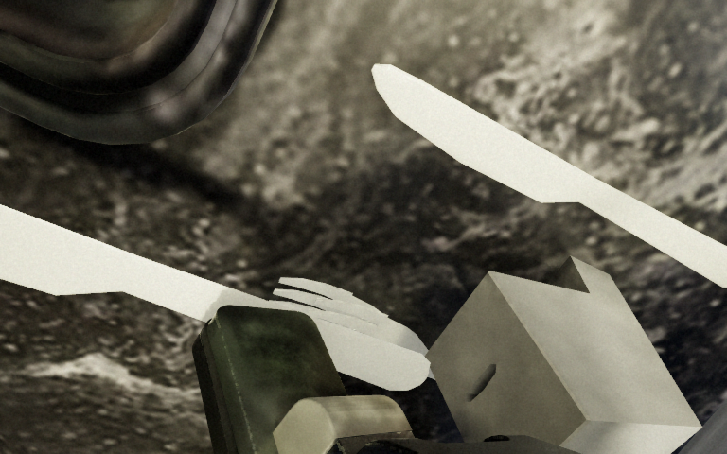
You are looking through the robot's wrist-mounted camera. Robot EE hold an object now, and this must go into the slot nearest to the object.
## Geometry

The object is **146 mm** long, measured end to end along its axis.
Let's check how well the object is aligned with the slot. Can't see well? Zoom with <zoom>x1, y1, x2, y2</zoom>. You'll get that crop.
<zoom>270, 124, 600, 454</zoom>
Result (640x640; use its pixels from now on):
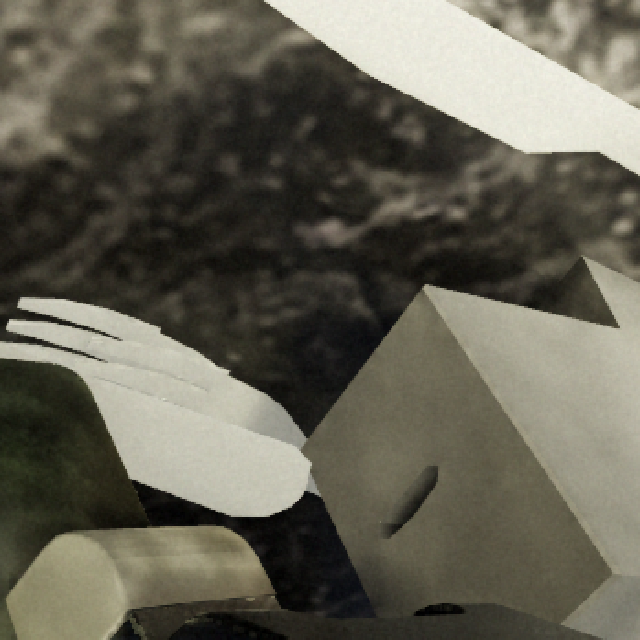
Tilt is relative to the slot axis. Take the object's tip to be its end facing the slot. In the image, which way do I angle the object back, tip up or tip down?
Tip up
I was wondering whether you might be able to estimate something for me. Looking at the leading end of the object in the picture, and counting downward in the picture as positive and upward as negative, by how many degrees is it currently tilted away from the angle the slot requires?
+11°
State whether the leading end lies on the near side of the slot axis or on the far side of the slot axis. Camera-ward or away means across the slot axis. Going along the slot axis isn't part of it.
Near side
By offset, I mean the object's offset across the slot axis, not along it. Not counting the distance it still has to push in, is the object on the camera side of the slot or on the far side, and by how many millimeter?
On the camera side, 3.8 mm.
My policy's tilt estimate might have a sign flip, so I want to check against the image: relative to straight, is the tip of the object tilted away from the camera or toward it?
The tip is tilted toward the camera.
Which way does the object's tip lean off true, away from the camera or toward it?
Toward
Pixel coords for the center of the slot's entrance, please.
(408, 504)
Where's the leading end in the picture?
(298, 494)
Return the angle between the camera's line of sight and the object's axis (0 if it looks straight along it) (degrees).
56°
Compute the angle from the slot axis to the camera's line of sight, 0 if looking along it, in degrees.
47°
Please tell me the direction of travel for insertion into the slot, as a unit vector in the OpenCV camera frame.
[0.85, 0.21, 0.49]
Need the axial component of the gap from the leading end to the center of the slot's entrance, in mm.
21.3 mm
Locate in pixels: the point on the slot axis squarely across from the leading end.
(279, 492)
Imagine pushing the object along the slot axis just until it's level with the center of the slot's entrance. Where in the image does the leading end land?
(429, 506)
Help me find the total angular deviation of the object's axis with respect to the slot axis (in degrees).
11°
